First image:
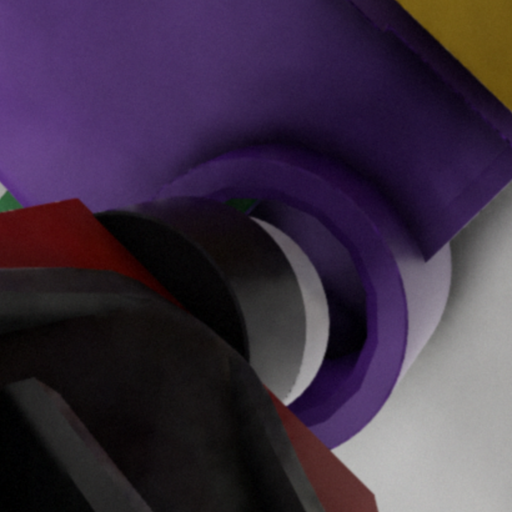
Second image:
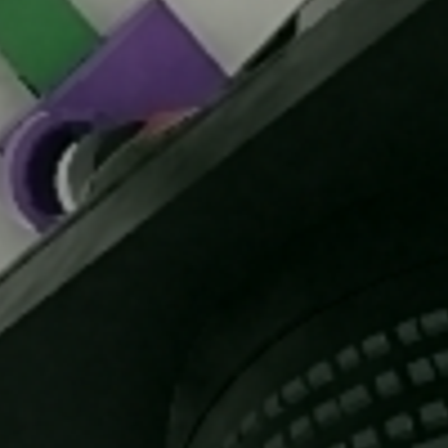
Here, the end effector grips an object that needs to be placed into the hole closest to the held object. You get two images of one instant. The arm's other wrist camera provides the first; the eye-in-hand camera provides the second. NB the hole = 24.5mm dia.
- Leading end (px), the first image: (237, 313)
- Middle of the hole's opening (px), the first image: (253, 311)
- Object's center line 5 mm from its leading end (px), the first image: (219, 320)
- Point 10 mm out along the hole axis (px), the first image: (225, 335)
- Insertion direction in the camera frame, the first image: [0.35, -0.08, 0.93]
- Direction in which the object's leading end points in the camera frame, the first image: [0.40, 0.00, 0.92]
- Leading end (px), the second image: (95, 181)
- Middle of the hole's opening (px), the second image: (76, 175)
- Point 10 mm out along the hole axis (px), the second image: (88, 176)
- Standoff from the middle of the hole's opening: 8.9 mm
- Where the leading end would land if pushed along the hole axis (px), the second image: (85, 179)
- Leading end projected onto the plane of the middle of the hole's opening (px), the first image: (262, 292)
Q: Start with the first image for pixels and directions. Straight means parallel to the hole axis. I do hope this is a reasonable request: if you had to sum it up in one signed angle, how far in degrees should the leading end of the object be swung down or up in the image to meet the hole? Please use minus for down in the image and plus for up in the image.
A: +5°
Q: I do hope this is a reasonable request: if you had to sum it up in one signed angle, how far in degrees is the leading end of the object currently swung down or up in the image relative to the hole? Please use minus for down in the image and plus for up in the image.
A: -5°
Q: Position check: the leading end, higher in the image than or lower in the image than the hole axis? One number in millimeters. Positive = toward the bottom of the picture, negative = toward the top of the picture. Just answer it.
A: -2.2
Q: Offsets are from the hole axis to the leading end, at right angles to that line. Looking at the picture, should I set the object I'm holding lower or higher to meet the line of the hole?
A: lower
